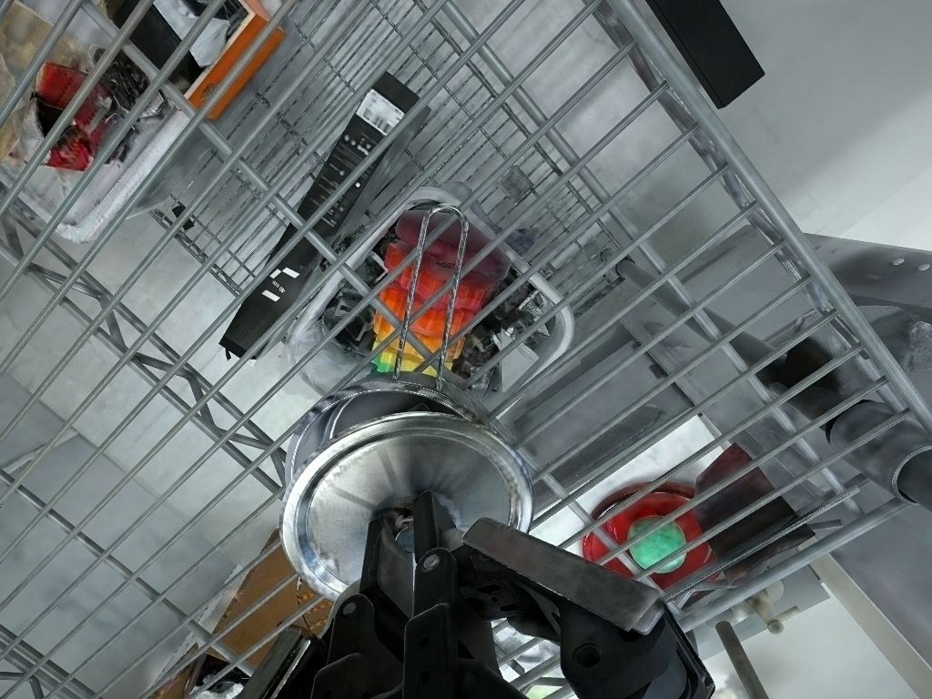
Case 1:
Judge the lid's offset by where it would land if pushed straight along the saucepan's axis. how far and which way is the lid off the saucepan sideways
10.5 mm right
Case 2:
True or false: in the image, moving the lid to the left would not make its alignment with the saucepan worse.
True
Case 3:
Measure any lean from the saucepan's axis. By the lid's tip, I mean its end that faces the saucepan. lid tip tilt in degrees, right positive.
-14.7
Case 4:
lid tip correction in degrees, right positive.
14.7
